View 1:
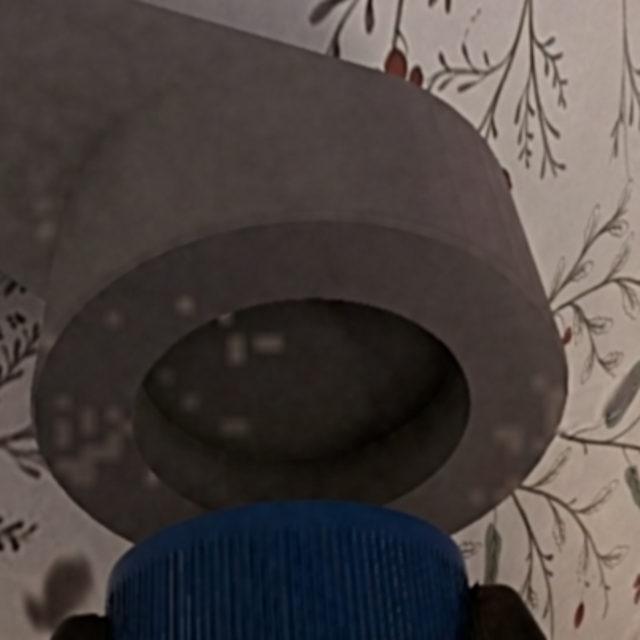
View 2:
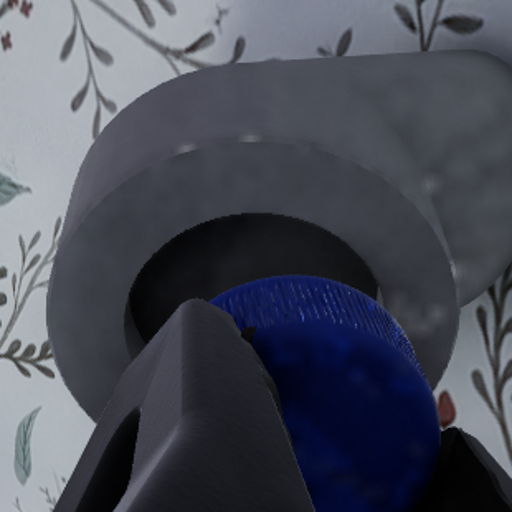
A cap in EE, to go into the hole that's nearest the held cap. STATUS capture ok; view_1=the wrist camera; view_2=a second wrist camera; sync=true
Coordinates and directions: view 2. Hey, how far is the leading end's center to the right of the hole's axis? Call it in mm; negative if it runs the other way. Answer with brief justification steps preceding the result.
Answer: Leading end at (286, 399), hole at (255, 328)
Gap along the axis ≈ 14.8 mm
Pushed straight in, it lands at (280, 326)
Its miss has a component of 25.3 px right
Scale that way ≈ 8.13 px/mm
Offset = 25.3 / 8.13 = 3.1 mm
=> 3.1

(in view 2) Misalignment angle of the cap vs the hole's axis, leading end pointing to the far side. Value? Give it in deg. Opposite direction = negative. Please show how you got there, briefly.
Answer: Leading end at (286, 399)
10 mm back along its center line: (300, 445)
If it were straight, that would be at (290, 457)
The difference has a component of 10.0 px to the near side
At about 7.43 px/mm, that's 10.0 / 7.43 = 1.3 mm
Its rear end leans asin(1.3 / 10) = 7° that way, so its leading end points to the far side
=> 7

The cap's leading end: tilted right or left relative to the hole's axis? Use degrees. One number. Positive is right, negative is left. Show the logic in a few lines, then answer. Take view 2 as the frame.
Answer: Leading end at (286, 399)
10 mm back along its center line: (300, 445)
If it were straight, that would be at (290, 457)
The difference has a component of 9.9 px right
At about 9.63 px/mm, that's 9.9 / 9.63 = 1.0 mm
Its rear end leans asin(1.0 / 10) = 6° that way, so its leading end points left
=> -6

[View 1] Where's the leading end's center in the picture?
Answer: (286, 583)

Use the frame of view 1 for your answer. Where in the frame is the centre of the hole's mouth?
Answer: (302, 420)

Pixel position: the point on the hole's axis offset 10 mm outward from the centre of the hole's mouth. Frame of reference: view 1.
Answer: (310, 515)

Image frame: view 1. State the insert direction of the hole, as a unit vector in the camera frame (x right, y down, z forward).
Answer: [-0.05, -0.53, 0.85]

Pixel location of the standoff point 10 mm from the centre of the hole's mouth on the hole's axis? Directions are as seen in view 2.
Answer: (257, 376)

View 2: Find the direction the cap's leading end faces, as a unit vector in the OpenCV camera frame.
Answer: [-0.15, -0.40, 0.90]

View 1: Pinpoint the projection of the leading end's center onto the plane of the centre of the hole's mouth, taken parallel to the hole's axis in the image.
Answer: (278, 435)
